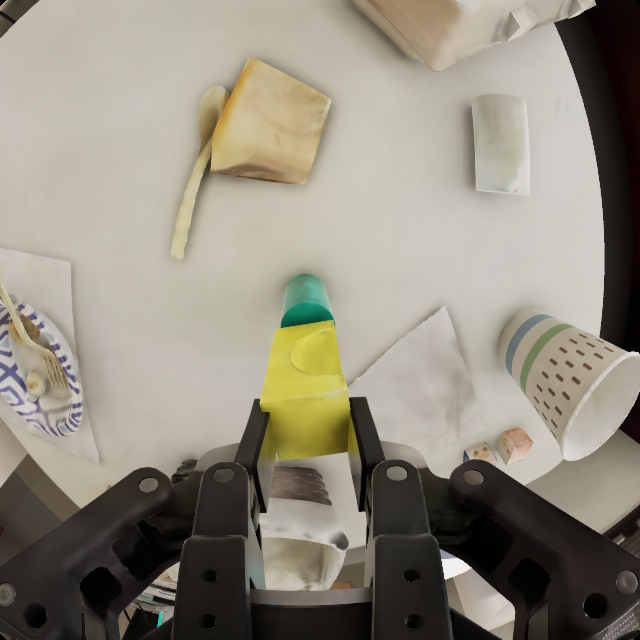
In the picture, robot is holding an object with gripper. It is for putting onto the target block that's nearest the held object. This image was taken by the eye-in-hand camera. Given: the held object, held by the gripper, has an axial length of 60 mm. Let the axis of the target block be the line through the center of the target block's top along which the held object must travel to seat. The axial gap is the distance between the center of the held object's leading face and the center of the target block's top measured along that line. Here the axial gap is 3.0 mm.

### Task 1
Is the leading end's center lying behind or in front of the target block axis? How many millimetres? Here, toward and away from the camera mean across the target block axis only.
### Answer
Behind, 10.4 mm
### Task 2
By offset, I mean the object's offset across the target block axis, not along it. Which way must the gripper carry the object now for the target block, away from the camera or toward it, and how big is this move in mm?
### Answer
Toward the camera, 10.4 mm.
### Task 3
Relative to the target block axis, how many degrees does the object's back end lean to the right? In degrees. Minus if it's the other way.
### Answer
-1
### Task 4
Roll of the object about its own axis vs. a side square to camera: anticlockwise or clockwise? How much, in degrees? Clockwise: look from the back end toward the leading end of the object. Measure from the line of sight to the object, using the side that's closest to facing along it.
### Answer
Anticlockwise, 9°
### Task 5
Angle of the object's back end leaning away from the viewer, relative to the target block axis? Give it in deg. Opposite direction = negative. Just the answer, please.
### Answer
0
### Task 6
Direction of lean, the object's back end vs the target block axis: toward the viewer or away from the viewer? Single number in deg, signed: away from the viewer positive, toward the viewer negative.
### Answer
0
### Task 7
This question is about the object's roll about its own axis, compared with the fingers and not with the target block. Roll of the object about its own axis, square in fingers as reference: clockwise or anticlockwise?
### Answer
Anticlockwise
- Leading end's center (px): (309,349)
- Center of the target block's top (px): (308,328)
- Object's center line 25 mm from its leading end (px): (309,375)
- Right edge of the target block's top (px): (336,327)
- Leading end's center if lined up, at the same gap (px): (308,331)
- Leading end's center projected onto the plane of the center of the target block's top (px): (308,347)
